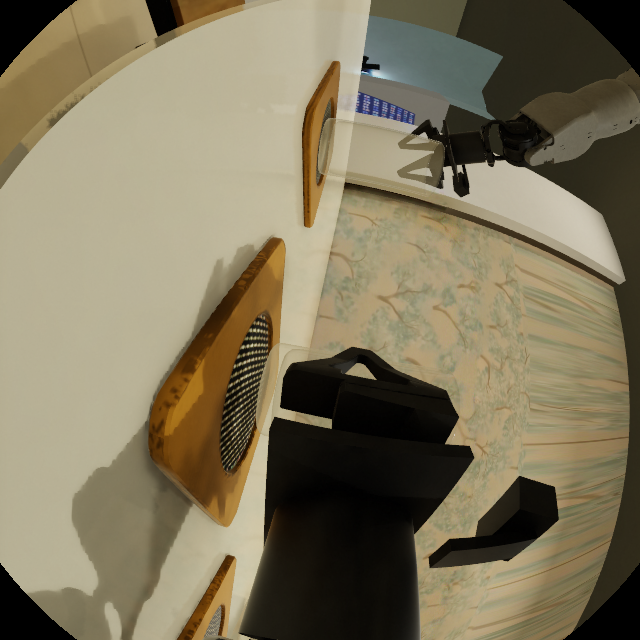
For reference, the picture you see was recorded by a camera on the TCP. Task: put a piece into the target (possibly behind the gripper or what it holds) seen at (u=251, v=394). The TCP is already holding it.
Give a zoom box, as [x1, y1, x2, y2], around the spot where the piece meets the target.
[110, 280, 430, 600]
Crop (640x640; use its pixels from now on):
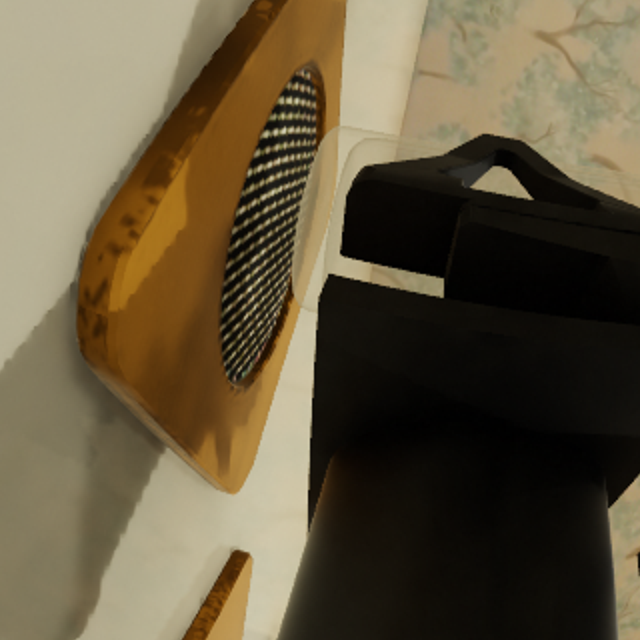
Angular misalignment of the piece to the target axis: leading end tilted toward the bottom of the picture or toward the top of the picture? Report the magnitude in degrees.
1 degree down
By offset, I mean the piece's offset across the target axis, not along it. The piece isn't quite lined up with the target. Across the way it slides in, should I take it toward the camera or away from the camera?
toward
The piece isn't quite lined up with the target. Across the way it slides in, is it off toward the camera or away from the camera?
away
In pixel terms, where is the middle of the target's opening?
[282, 229]
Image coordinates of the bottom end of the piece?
[315, 216]
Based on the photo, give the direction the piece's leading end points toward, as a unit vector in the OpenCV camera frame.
[-0.98, -0.17, 0.04]
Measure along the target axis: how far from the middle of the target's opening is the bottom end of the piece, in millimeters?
5.4 mm
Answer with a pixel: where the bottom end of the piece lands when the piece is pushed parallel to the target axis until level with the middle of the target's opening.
[299, 212]
